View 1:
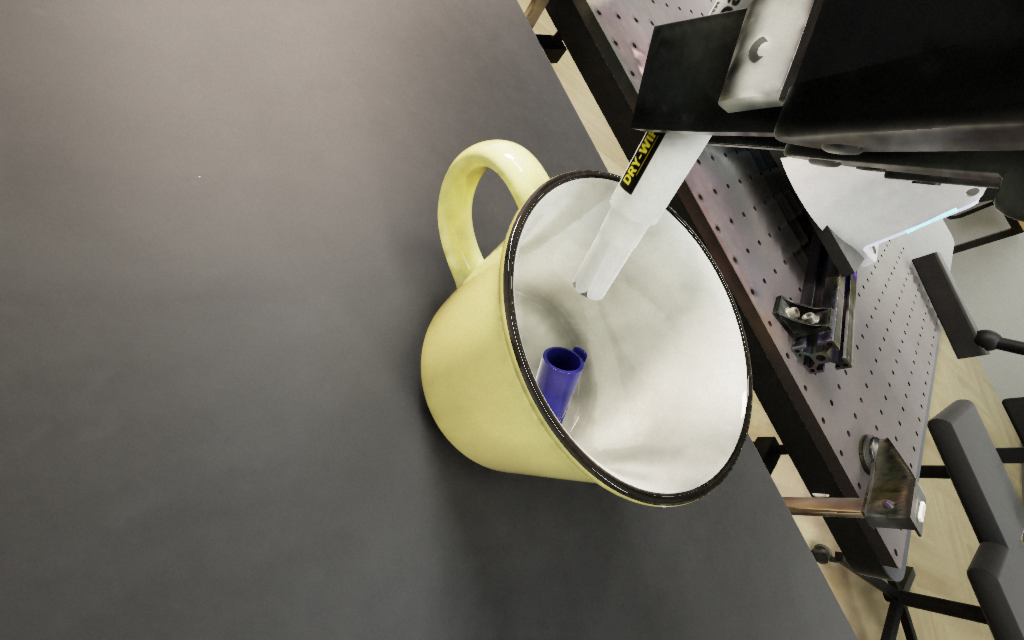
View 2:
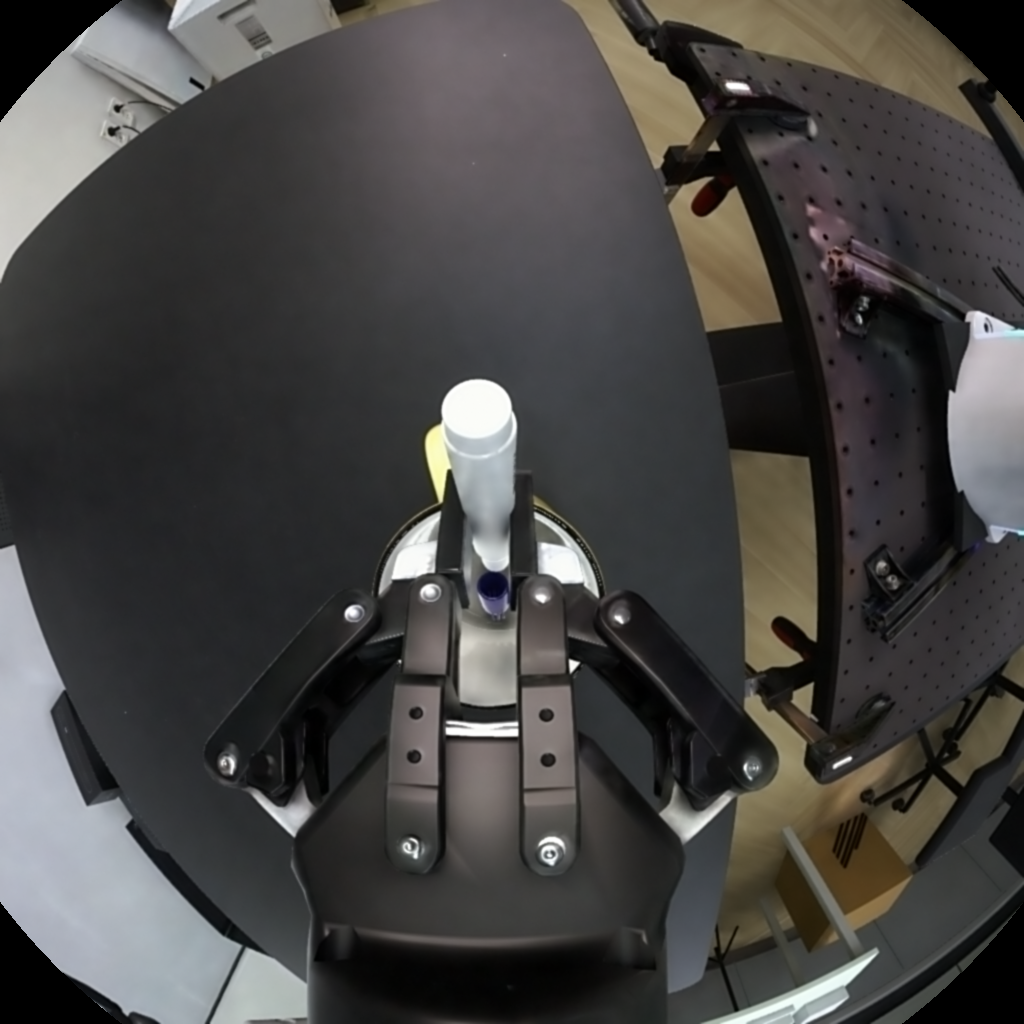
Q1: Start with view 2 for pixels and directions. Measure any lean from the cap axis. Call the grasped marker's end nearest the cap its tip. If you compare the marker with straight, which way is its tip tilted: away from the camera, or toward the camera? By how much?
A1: Away from the camera, 11 degrees
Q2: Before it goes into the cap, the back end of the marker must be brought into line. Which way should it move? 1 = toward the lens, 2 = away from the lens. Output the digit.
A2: 2
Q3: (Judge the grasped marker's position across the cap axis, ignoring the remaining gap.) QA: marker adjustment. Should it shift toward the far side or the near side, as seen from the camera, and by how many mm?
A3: Near side, 1.7 mm
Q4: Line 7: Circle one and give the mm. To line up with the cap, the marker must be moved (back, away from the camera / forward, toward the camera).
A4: Forward, toward the camera, 1.7 mm
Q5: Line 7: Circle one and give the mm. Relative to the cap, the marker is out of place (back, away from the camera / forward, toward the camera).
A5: Back, away from the camera, 1.7 mm
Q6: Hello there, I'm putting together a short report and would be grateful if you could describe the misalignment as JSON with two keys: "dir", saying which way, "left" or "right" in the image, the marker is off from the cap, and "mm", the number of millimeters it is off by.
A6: {"dir": "right", "mm": 3.6}
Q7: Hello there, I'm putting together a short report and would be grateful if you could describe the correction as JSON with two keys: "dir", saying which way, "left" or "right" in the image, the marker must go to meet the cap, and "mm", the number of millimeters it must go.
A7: {"dir": "left", "mm": 3.6}
